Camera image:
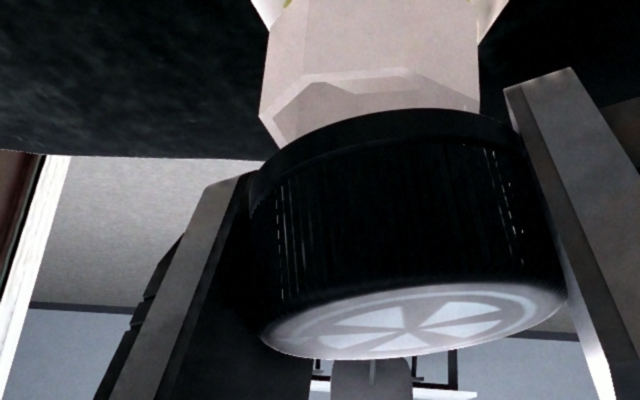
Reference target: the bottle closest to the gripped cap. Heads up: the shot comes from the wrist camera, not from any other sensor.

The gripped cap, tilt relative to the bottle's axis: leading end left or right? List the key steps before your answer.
Leading end at [387, 190]
10 mm back along its center line: [400, 272]
If it were straight, that would be at [384, 275]
The difference has a component of 15.7 px right
At about 9.37 px/mm, that's 15.7 / 9.37 = 1.7 mm
Its rear end leans asin(1.7 / 10) = 10° that way, so its leading end points left
Answer: left

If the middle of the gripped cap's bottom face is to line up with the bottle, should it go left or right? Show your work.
Leading end at [387, 190], bottle at [370, 132]
Gap along the axis ≈ 6.3 mm
Pushed straight on, it lands at [388, 142]
Its miss has a component of 18.2 px right
Scale that way ≈ 8.54 px/mm
Offset = 18.2 / 8.54 = 2.1 mm
Answer: left

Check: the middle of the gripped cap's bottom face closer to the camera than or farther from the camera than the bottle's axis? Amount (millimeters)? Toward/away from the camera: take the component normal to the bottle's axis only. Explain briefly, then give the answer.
Leading end at [387, 190], bottle at [370, 132]
Gap along the axis ≈ 6.3 mm
Pushed straight on, it lands at [388, 142]
Its miss has a component of 10.0 px farther from the camera
Scale that way ≈ 4.12 px/mm
Offset = 10.0 / 4.12 = 2.4 mm
Answer: 2.4 mm farther

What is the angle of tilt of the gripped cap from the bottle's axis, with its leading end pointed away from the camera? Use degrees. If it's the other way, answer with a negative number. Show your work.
If it were straight, the gripped cap would be seen about 67° from end-on
It's seen about 63° from end-on
Its rear end leans 67 - 63 = 4° closer to the camera, so its leading end points farther from the camera
Answer: 4

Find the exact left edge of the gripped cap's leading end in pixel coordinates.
[251, 206]

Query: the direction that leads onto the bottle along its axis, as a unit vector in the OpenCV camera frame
[0.07, -0.92, 0.37]

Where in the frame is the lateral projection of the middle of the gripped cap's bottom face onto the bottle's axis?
[368, 181]

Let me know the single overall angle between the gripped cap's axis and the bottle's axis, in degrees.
11
